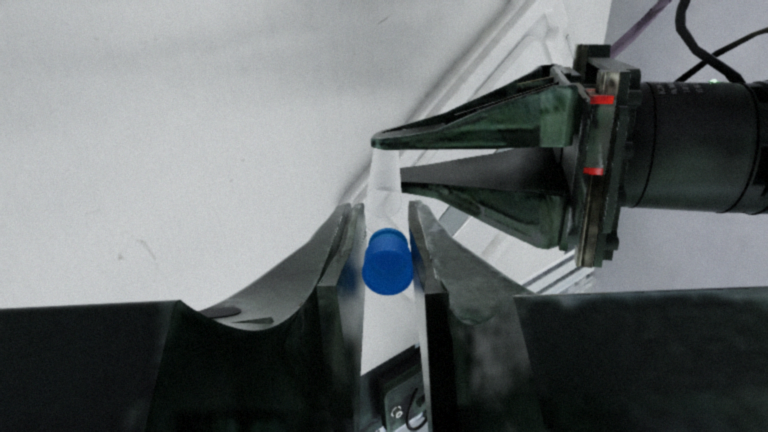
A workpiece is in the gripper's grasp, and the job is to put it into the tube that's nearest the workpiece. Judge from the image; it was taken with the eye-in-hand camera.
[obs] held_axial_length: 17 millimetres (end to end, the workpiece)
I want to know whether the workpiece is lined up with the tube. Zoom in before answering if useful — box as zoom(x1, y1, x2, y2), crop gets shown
zoom(310, 160, 450, 300)
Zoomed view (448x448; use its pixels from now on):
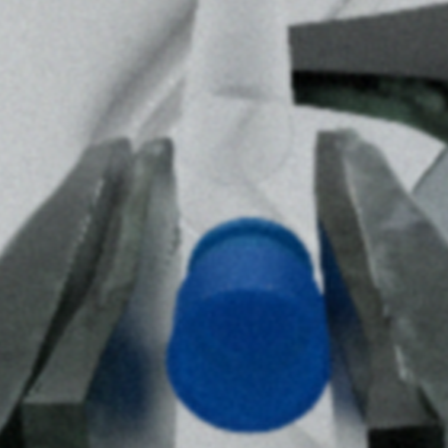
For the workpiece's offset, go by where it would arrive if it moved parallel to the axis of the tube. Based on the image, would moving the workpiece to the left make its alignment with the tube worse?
No
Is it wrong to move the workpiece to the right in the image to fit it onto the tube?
Yes
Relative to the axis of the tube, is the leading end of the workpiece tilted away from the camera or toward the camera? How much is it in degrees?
Toward, 2 degrees
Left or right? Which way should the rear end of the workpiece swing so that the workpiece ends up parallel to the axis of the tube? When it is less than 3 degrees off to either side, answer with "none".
none
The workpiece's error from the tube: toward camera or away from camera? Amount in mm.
Away from camera, 2.0 mm.
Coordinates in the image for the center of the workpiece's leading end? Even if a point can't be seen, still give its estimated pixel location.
(250, 267)
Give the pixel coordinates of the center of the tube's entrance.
(236, 133)
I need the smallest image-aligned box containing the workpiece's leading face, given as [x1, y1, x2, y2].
[187, 210, 313, 323]
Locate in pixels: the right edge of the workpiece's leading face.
(313, 269)
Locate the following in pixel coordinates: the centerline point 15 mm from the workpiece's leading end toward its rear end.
(249, 352)
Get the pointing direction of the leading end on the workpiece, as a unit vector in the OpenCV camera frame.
[0.01, -0.39, 0.92]
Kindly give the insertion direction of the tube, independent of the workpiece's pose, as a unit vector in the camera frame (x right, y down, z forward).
[0.01, -0.36, 0.93]
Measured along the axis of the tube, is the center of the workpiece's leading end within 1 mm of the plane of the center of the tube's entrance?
No
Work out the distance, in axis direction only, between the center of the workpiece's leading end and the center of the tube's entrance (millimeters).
28.7 mm
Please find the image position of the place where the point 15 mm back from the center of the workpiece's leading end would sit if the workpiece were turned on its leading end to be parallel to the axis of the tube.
(249, 347)
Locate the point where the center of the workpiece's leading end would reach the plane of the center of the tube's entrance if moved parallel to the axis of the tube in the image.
(252, 152)
